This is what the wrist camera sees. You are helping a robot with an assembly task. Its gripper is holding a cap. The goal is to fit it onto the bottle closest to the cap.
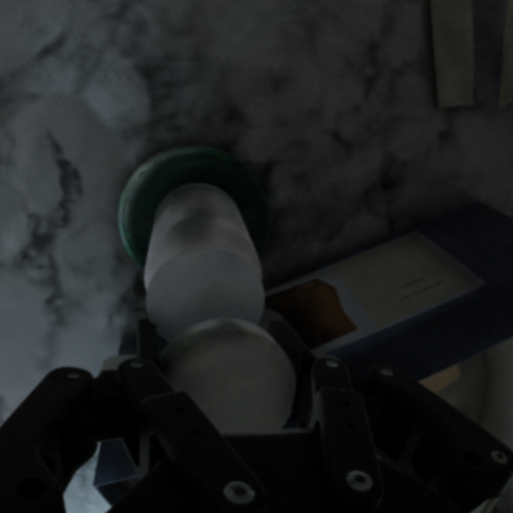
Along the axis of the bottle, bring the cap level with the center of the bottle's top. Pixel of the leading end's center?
(218, 355)

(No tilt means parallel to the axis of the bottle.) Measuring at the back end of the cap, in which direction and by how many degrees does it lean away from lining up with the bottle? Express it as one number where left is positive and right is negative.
-8°

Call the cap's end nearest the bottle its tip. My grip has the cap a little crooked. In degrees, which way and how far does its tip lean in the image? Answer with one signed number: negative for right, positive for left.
8°

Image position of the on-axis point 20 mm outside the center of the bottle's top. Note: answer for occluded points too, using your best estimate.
(208, 335)

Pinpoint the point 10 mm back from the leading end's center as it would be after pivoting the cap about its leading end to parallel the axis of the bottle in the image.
(222, 401)

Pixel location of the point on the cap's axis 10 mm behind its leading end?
(226, 396)

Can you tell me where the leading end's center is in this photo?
(220, 382)

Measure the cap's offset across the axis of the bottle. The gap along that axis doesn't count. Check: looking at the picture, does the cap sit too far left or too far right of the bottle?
Too far right

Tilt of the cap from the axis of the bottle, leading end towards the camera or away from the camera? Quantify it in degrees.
12° away

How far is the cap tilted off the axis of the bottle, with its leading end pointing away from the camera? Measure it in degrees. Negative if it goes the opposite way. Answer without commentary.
12

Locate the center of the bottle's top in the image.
(205, 304)

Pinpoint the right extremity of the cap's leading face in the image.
(285, 371)

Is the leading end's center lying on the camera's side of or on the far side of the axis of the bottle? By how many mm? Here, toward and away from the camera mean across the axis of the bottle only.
23.8 mm to the far side

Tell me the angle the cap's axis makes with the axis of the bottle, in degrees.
15
